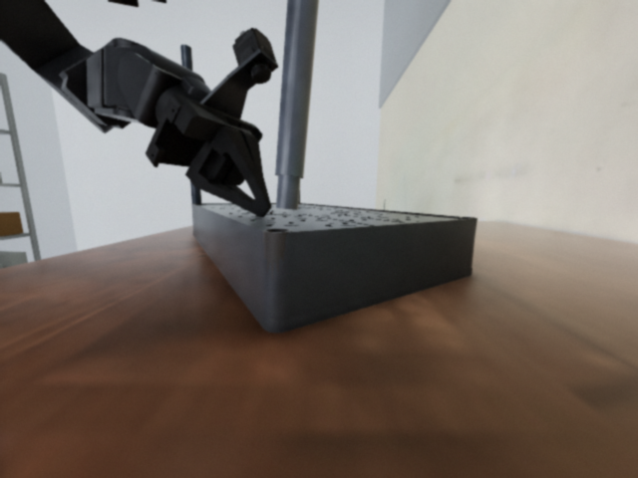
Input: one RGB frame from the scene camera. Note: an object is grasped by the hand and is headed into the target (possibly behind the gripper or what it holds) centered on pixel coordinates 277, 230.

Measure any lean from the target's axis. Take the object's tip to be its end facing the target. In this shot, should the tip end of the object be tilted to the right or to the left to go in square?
It should be tilted to the right.

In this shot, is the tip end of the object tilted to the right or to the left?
It's tilted to the left.

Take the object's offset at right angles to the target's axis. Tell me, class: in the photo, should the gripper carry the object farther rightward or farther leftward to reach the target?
It should carry it farther leftward.

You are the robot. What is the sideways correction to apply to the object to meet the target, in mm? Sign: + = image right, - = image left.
-5.3 mm
